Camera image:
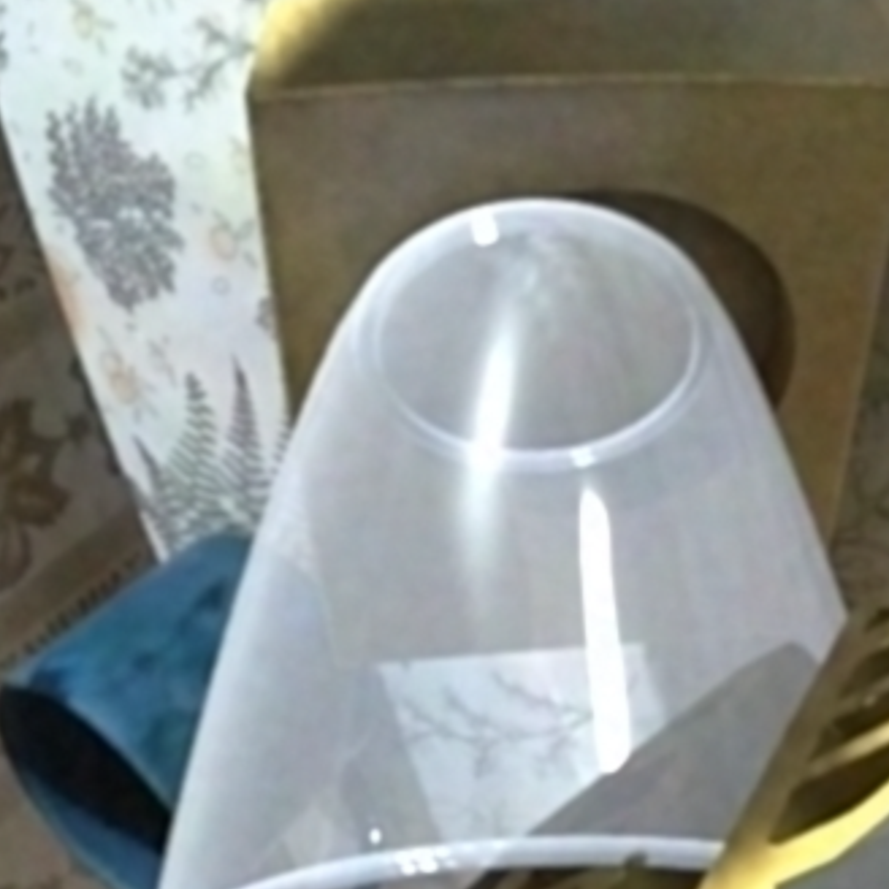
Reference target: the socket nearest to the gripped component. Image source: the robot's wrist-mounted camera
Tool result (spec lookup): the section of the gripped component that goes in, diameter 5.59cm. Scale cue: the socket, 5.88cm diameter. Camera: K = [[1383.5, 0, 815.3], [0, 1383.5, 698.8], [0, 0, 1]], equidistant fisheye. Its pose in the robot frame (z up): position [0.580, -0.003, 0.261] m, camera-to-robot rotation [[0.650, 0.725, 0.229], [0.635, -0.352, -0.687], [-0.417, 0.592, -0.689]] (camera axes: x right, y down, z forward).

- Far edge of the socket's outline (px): [609, 512]
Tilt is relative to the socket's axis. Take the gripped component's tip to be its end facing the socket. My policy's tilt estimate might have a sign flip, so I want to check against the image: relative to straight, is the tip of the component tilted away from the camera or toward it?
The tip is tilted toward the camera.
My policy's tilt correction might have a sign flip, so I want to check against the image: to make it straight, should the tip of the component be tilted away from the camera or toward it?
The tip should be tilted away from the camera.
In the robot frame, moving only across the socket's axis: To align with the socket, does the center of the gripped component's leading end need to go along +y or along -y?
-y
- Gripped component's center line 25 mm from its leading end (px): [535, 479]
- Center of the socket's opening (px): [593, 366]
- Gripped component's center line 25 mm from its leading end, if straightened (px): [547, 463]
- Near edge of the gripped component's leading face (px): [514, 196]
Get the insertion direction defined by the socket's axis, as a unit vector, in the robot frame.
[-0.56, -0.26, -0.78]
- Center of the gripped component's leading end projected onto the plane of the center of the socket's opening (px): [533, 322]
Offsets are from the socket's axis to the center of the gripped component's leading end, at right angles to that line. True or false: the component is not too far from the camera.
True
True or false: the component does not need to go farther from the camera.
False
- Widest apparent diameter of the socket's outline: 414 px
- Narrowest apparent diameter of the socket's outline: 322 px
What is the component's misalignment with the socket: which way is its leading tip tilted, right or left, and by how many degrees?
Right, 4.1 degrees
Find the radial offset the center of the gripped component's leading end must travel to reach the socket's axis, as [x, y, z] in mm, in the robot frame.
[9.7, -2.7, -6.1]
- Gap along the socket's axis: 4.2 mm
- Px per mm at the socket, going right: 7.1
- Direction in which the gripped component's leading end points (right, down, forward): [-0.13, -0.85, 0.52]
